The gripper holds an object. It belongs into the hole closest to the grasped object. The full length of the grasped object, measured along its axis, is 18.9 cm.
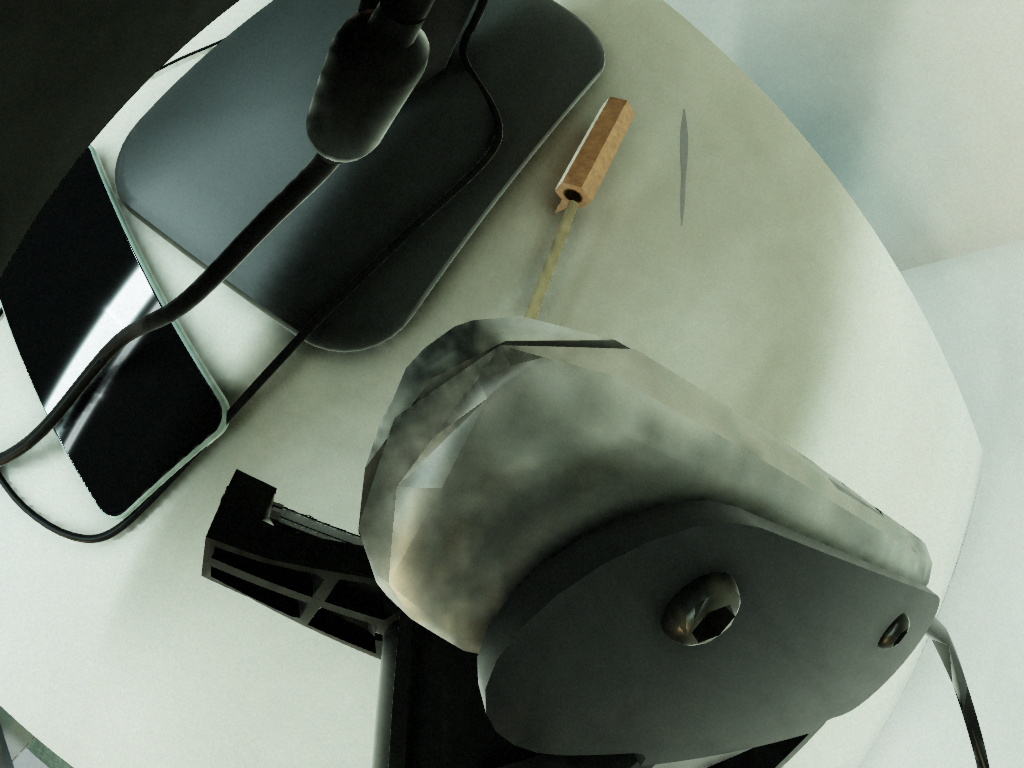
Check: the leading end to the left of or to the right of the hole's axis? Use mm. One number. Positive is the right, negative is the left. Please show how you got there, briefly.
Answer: Leading end at (573, 202), hole at (572, 195)
Gap along the axis ≈ 2.7 mm
Pushed straight in, it lands at (576, 198)
Its miss has a component of 3.8 px to the right
Scale that way ≈ 2.38 px/mm
Offset = 3.8 / 2.38 = 1.6 mm
Answer: +1.6
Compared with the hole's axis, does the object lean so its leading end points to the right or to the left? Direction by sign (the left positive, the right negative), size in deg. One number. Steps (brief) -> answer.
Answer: Leading end at (573, 202)
30 mm back along its center line: (550, 263)
If it were straight, that would be at (544, 258)
The difference has a component of 7.3 px to the right
At about 2.54 px/mm, that's 7.3 / 2.54 = 2.9 mm
Its back end leans asin(2.9 / 30) = 6° that way, so its leading end points to the left
Answer: +6
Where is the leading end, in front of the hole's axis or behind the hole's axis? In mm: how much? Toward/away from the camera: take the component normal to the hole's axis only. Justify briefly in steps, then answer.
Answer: Leading end at (573, 202), hole at (572, 195)
Gap along the axis ≈ 2.7 mm
Pushed straight in, it lands at (576, 198)
Its miss has a component of 0.8 px away from the viewer
Scale that way ≈ 1.33 px/mm
Offset = 0.8 / 1.33 = 0.6 mm
Answer: Behind, 0.6 mm
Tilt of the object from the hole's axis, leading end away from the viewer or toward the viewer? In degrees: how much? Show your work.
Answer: Leading end at (573, 202)
30 mm back along its center line: (550, 263)
If it were straight, that would be at (544, 258)
The difference has a component of 2.7 px away from the viewer
At about 1.12 px/mm, that's 2.7 / 1.12 = 2.4 mm
Its back end leans asin(2.4 / 30) = 5° that way, so its leading end points toward the viewer
Answer: Toward, 5°
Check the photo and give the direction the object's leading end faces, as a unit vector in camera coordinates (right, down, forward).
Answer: [0.35, -0.93, 0.11]
